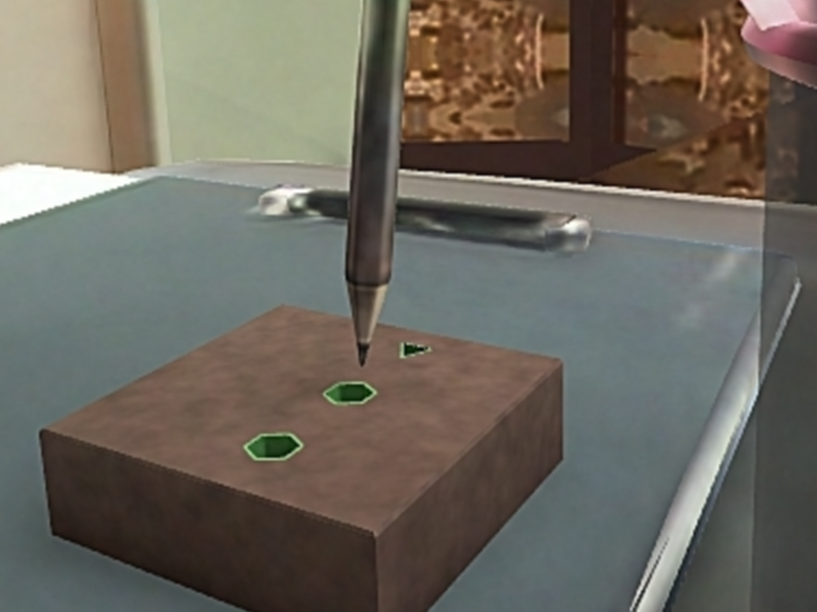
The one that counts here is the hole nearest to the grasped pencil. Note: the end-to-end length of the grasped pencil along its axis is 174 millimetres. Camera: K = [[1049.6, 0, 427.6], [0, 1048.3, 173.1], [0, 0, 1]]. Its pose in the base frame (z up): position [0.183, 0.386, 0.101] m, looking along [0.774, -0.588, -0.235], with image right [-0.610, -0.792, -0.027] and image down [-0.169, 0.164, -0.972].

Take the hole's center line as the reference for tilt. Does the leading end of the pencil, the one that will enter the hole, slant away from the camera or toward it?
toward
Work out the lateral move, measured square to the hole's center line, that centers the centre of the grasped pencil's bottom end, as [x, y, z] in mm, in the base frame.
[2.3, 1.1, 0.0]
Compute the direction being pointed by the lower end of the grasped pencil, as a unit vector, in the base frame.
[-0.01, 0.13, -0.99]
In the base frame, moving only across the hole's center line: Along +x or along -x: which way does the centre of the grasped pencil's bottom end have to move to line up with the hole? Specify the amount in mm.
+x, 2.3 mm
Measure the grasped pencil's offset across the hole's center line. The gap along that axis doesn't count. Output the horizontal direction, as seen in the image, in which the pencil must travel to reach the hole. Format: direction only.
left
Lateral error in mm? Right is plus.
2.2 mm
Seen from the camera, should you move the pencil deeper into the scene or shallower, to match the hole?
Deeper
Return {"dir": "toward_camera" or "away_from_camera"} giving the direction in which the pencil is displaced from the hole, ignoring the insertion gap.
{"dir": "toward_camera"}
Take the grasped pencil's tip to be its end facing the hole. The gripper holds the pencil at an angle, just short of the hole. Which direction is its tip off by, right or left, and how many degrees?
Left, 6.1 degrees
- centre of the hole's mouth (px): (349, 393)
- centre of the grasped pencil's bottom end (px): (361, 365)
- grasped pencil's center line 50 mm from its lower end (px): (382, 50)
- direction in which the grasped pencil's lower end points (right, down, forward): [-0.07, 0.99, 0.14]
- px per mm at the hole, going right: 6.2
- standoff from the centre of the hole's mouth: 5.2 mm
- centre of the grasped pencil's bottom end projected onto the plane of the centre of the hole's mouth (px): (363, 395)
